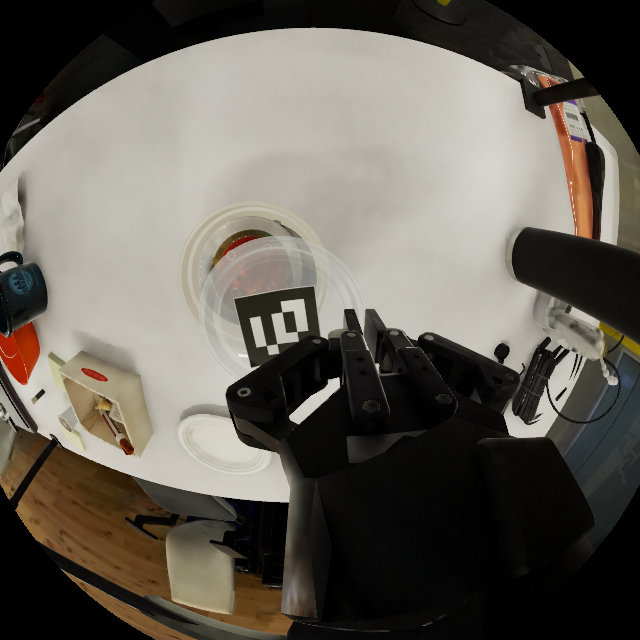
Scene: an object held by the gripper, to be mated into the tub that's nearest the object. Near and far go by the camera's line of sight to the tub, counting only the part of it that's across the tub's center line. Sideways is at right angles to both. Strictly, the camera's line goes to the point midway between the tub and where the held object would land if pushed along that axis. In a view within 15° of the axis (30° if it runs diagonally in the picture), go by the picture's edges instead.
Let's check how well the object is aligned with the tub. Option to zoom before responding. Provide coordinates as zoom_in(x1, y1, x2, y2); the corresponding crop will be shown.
zoom_in(100, 80, 460, 440)
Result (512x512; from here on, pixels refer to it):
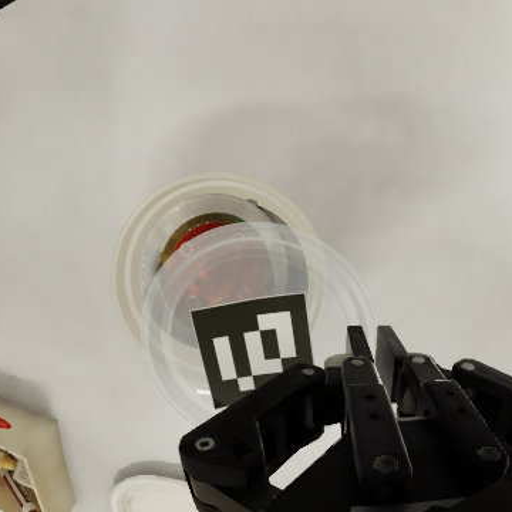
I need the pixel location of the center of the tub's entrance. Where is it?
(212, 289)
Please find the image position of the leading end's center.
(257, 343)
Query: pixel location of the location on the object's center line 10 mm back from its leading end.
(255, 351)
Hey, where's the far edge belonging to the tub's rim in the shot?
(174, 374)
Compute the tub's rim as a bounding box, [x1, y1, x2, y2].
[115, 179, 322, 385]
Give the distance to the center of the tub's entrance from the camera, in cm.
17.6 cm
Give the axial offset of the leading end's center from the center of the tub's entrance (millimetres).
3.5
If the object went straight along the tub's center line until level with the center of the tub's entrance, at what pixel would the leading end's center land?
(258, 340)
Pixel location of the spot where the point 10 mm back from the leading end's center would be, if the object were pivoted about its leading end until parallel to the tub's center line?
(255, 352)
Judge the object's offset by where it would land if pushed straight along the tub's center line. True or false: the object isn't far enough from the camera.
False
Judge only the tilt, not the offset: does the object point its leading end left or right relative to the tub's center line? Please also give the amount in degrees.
0 degrees
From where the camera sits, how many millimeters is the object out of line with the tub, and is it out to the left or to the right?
32.6 mm, to the right
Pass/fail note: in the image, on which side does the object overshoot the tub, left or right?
Right
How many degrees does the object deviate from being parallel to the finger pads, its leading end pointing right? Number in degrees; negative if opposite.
-1
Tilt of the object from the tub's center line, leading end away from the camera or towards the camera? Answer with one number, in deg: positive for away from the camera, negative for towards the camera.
1
